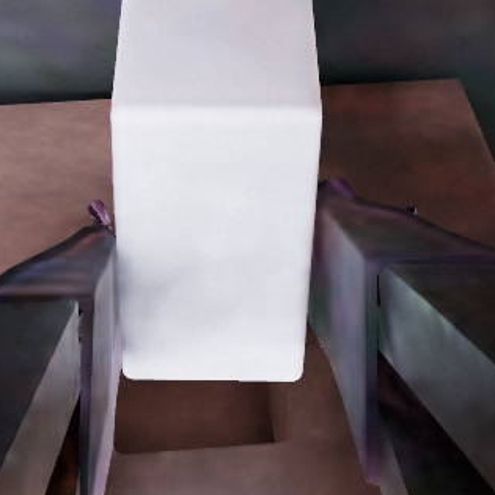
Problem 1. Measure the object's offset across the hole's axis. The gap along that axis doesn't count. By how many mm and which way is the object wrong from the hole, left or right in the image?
2.5 mm right

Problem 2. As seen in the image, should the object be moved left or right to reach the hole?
Left

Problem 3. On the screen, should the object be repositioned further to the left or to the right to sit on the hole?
It should be repositioned further to the left.

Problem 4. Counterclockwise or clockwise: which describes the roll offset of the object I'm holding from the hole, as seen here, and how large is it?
Clockwise, 6.5°.

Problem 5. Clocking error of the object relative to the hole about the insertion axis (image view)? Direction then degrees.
CW 6.5 deg

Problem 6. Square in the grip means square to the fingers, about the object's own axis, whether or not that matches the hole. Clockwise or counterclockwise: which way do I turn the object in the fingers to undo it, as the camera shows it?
counterclockwise

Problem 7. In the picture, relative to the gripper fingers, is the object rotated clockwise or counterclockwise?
It's rotated clockwise.
